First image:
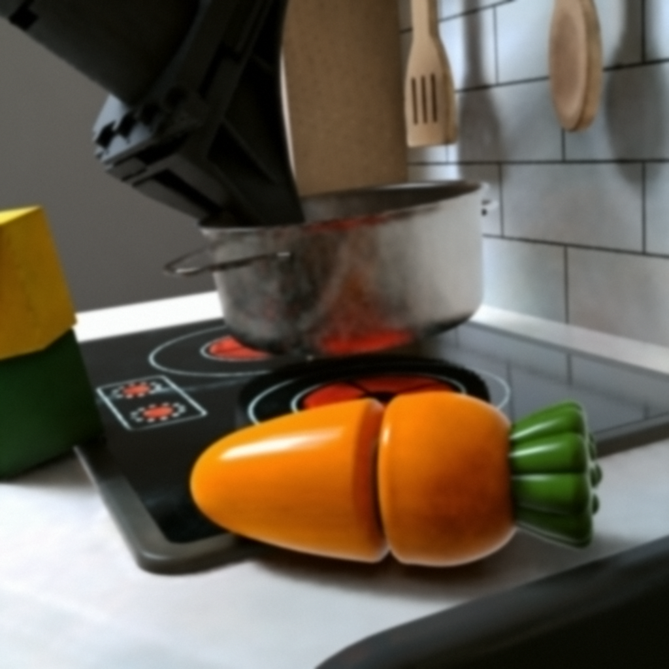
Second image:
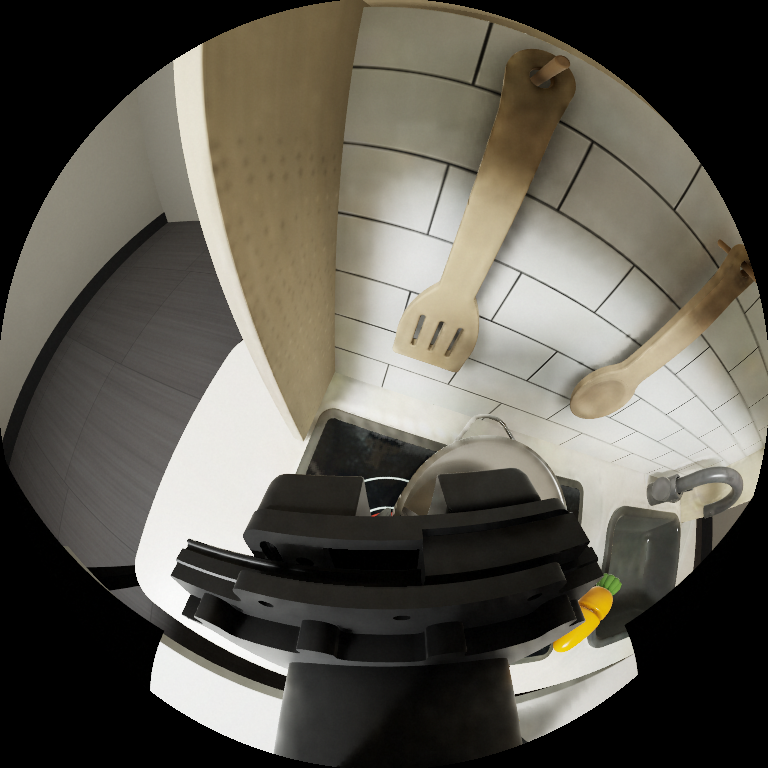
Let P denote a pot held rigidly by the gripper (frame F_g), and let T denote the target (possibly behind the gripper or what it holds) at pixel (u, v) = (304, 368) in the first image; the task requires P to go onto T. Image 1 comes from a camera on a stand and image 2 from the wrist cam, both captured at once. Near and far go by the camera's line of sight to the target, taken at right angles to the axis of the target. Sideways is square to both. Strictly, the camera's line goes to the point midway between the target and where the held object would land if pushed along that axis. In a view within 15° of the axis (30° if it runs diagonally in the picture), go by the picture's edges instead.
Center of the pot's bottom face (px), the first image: (356, 324)
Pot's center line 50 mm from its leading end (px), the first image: (341, 207)
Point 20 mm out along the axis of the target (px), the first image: (299, 320)
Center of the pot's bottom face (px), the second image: (459, 529)
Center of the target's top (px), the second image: (454, 565)
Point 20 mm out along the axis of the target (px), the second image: (465, 569)
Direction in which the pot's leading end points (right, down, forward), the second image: [-0.13, 0.44, 0.89]
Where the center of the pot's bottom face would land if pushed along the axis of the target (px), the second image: (453, 529)
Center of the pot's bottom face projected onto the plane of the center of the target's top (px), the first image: (358, 351)

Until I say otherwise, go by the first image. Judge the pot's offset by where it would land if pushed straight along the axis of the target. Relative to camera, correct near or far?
Near

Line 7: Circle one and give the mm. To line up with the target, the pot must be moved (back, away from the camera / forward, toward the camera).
Forward, toward the camera, 19.5 mm

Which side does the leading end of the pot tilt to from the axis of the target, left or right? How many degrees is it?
Right, 2 degrees

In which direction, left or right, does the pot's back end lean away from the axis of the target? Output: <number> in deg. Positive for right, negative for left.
-2

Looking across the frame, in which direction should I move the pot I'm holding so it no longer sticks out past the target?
To the left.

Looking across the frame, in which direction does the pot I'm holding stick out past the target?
To the right.

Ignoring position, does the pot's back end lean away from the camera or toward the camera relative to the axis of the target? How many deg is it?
Toward, 1 degree

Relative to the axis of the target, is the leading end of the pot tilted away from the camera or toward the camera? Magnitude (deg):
Away, 1 degree
